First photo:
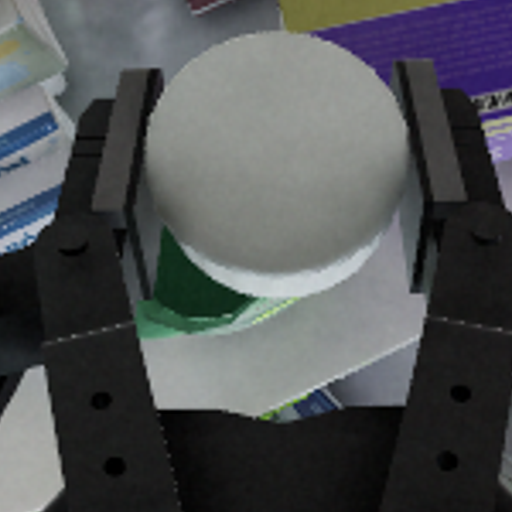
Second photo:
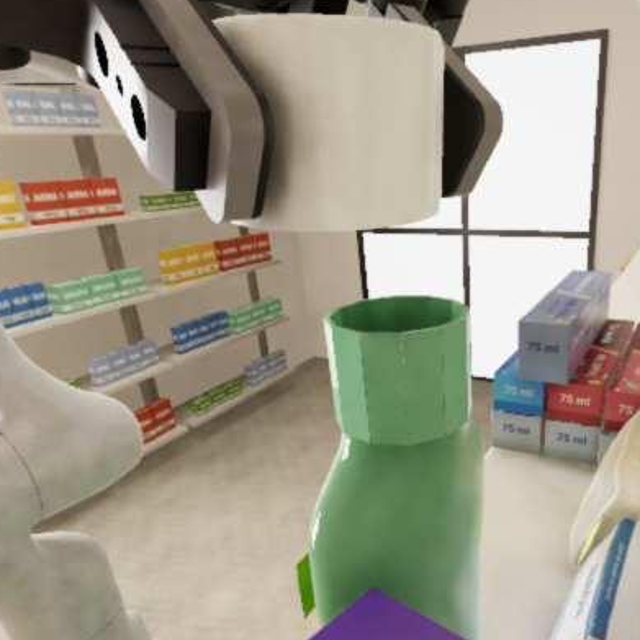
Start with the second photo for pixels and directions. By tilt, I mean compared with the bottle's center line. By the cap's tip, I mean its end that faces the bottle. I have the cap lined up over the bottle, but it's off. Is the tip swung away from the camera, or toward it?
Away from the camera.

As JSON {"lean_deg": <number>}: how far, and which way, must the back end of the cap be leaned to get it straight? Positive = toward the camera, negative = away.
{"lean_deg": -4}

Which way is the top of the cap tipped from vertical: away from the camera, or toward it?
toward

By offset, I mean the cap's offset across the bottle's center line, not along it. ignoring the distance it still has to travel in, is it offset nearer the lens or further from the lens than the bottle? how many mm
nearer the lens, 19.2 mm

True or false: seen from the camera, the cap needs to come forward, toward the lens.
False

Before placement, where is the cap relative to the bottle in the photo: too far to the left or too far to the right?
It's too far to the left.

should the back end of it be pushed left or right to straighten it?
left

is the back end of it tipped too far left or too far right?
right
